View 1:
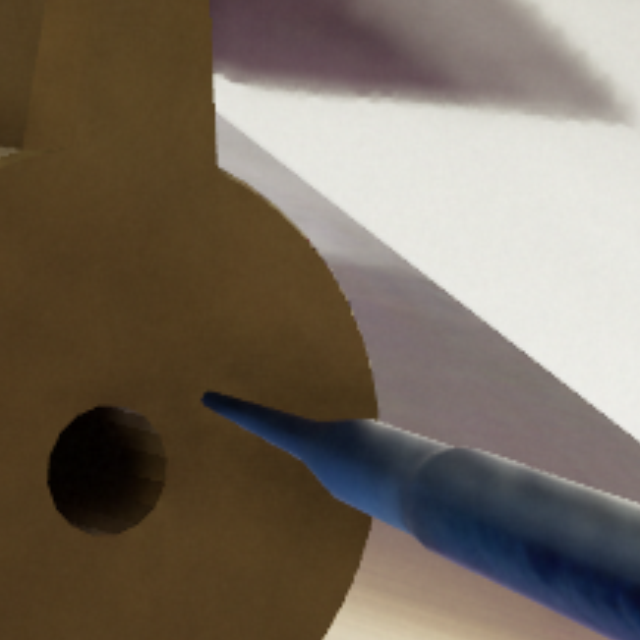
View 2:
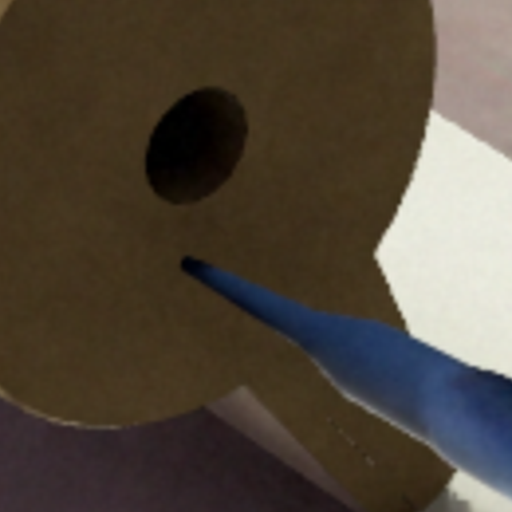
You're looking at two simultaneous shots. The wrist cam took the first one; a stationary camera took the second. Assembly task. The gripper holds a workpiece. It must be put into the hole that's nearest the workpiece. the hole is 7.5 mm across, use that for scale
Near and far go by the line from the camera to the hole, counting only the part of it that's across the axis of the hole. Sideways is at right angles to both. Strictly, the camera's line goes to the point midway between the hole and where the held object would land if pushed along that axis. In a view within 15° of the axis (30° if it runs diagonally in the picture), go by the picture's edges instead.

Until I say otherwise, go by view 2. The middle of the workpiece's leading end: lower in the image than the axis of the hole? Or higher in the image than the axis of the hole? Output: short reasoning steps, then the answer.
Leading end at [187, 263], hole at [196, 146]
Gap along the axis ≈ 1.9 mm
Pushed straight in, it lands at [167, 250]
Its miss has a component of 103.5 px down in the image
Scale that way ≈ 16.76 px/mm
Offset = 103.5 / 16.76 = 6.2 mm
=> lower

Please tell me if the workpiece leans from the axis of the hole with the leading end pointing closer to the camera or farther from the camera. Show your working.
Leading end at [187, 263]
20 mm back along its center line: [401, 378]
If it were straight, that would be at [401, 407]
The difference has a component of 14.7 px closer to the camera
At about 11.41 px/mm, that's 14.7 / 11.41 = 1.3 mm
Its back end leans asin(1.3 / 20) = 4° that way, so its leading end points farther from the camera
=> farther

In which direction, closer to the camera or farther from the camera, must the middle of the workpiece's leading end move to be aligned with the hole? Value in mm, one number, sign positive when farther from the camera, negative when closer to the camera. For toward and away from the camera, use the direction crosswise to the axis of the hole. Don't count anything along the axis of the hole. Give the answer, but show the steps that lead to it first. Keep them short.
View 2: leading end at [187, 263], hole at [196, 146]
View 1: leading end at [209, 399], hole at [108, 470]
Let g be the gap along the axis, d the offset away from view 2's camera, and s the offset downward in view 2
s ≈ 6.2 mm
In view 2 it looks 3.2 mm out along the axis: 0.72 g + 0.7 d - 0.01 s = 3.2
In view 1 it looks 4.4 mm out along the axis: 0.51 g - 0.43 d + 0.75 s = 4.4
Solving: g = 1.8 mm, d = 2.8 mm
=> -2.8

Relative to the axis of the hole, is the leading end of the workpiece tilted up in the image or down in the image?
down

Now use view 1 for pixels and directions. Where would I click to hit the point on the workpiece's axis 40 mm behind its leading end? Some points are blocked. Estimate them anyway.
[602, 562]

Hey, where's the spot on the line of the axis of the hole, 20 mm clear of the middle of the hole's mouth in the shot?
[299, 521]

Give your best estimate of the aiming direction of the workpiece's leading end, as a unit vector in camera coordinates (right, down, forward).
[-0.66, -0.24, 0.71]

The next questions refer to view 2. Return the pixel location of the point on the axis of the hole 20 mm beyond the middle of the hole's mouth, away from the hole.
[412, 284]

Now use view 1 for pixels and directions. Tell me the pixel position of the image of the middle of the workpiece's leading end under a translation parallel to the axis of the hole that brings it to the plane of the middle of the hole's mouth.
[192, 395]

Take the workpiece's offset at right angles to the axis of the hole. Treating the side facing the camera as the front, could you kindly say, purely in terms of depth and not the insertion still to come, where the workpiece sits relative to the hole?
Behind it

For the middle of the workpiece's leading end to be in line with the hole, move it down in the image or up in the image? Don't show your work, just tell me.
down

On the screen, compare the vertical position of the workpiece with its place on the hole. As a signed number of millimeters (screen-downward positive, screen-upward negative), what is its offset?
-5.4 mm
